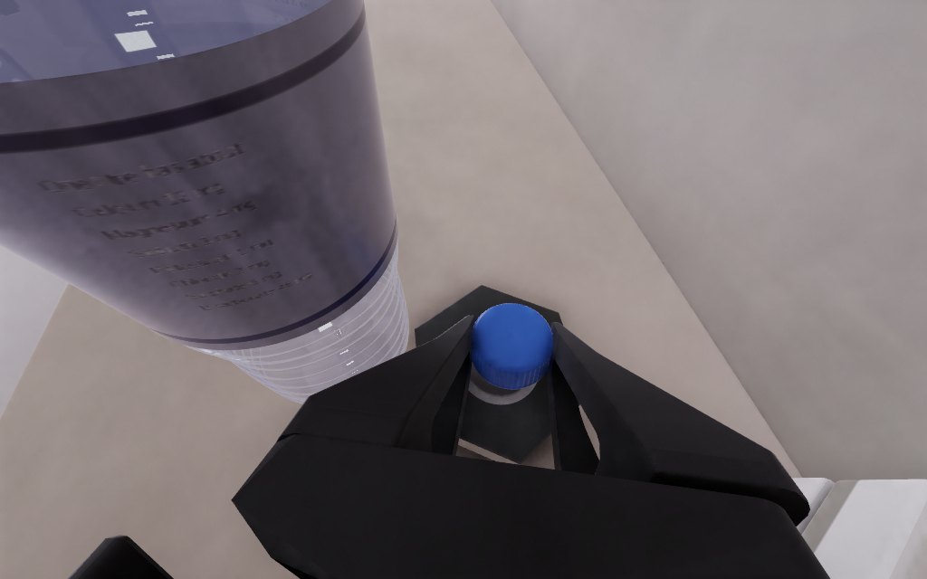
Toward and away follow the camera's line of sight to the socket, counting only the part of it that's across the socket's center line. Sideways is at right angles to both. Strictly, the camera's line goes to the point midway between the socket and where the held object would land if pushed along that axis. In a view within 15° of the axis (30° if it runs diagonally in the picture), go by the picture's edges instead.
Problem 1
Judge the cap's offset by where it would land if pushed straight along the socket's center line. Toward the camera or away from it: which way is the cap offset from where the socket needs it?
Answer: Toward
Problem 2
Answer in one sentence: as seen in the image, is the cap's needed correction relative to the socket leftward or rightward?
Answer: Its needed correction is leftward.
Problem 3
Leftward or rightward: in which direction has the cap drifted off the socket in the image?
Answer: Rightward
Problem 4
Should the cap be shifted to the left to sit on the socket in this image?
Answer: Yes
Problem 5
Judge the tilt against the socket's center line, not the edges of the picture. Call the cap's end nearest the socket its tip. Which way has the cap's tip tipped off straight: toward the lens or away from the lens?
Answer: Toward the lens, by 3°.
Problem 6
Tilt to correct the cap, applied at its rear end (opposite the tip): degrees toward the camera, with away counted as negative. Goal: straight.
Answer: 3°
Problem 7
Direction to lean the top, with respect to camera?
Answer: Toward the camera.
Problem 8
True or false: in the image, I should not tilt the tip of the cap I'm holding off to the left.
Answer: False
